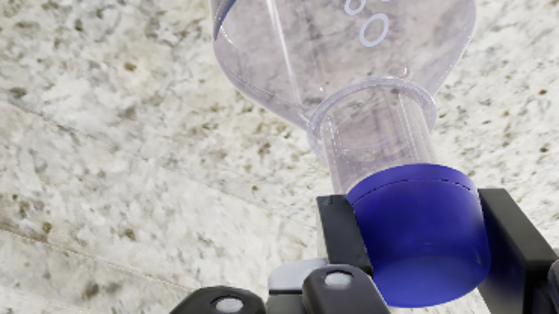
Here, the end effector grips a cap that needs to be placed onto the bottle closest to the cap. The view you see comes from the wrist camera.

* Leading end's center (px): (408, 203)
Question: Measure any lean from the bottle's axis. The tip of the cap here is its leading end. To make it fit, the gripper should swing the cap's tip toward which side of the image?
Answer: Left
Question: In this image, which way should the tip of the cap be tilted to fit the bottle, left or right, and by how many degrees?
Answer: Left, 5 degrees
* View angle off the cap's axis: 56 degrees
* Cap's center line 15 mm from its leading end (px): (419, 262)
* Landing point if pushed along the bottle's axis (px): (403, 186)
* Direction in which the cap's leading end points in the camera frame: [-0.02, -0.80, 0.60]
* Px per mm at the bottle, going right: 4.4
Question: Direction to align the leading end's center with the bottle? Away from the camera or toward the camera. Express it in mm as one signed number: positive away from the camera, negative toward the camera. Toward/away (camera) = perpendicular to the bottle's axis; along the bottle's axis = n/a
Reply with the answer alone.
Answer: 1.6
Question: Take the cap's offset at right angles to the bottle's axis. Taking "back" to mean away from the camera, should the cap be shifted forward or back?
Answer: back
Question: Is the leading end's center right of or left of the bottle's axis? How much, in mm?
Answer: Right, 3.3 mm
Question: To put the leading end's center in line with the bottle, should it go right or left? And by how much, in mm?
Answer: Left, 3.3 mm
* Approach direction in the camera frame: [-0.11, -0.78, 0.61]
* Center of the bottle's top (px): (390, 194)
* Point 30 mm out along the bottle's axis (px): (423, 311)
